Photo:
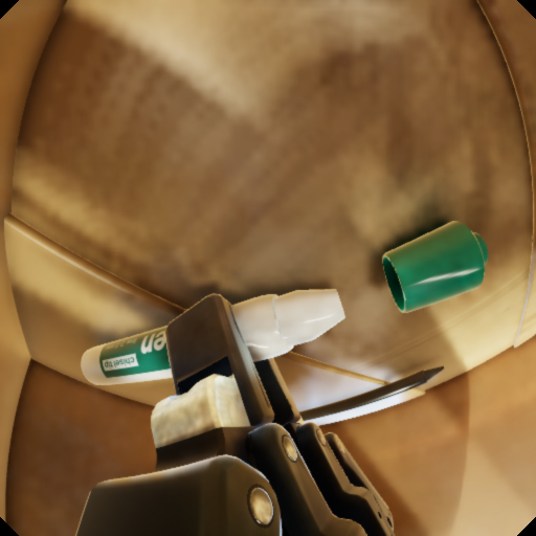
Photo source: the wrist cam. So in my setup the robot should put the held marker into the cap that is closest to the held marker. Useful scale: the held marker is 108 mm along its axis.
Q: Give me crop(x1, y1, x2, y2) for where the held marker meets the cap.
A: crop(200, 190, 430, 420)
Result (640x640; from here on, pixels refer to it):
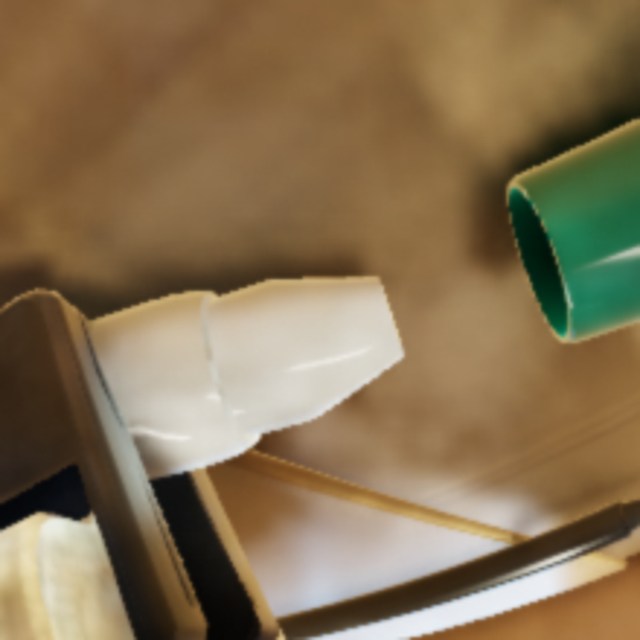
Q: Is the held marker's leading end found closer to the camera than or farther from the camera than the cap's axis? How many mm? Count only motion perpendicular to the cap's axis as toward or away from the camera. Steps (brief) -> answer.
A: Leading end at [391, 316], cap at [538, 262]
Gap along the axis ≈ 14.7 mm
Pushed straight in, it lands at [532, 266]
Its miss has a component of 6.3 px farther from the camera
Scale that way ≈ 2.1 px/mm
Offset = 6.3 / 2.1 = 3.0 mm
Answer: 3.0 mm farther
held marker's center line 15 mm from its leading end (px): [247, 363]
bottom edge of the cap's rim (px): [562, 337]
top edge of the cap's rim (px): [511, 187]
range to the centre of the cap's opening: 6.7 cm
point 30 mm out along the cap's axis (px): [237, 364]
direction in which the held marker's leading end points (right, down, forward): [0.91, -0.33, -0.24]
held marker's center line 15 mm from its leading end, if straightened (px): [247, 363]
